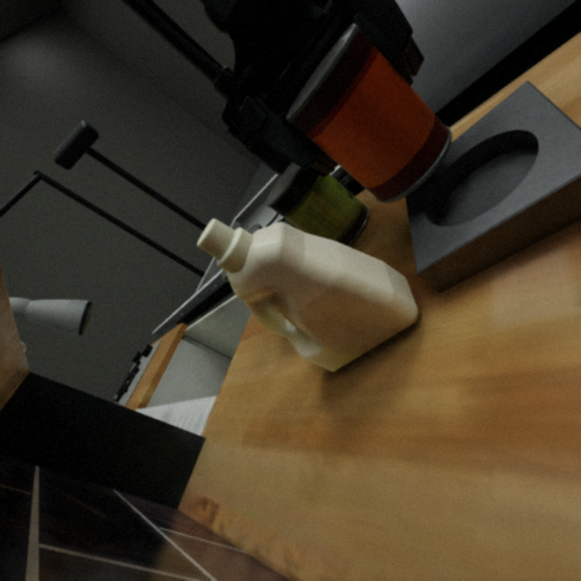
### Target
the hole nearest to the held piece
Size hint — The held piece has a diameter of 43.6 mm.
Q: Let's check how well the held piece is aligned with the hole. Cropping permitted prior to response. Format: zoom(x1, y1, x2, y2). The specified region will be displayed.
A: zoom(250, 0, 580, 330)
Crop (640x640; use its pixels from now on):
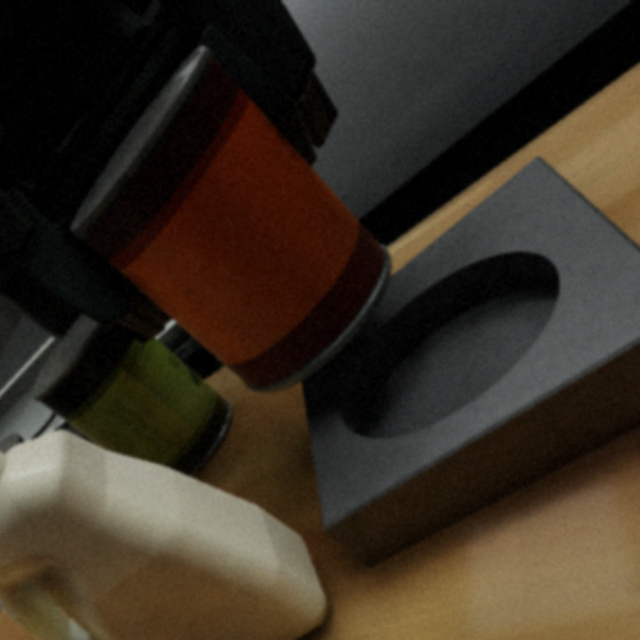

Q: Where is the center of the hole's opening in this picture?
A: [435, 346]

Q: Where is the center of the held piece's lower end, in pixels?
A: [313, 322]

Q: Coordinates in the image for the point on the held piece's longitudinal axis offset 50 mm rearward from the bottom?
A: [168, 179]

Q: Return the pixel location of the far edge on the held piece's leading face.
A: [293, 297]

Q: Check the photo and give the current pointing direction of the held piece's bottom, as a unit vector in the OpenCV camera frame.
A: [0.78, 0.51, 0.37]

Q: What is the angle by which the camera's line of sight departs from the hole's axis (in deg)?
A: 58°

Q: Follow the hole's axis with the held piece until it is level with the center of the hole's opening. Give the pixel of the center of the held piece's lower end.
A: [343, 353]

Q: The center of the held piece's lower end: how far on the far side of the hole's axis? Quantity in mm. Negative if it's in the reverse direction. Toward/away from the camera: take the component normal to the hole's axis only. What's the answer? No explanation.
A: 26.8

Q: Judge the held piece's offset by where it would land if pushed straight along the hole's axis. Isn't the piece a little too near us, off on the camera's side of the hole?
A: No

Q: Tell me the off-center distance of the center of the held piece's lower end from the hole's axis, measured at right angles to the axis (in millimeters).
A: 30.5 mm
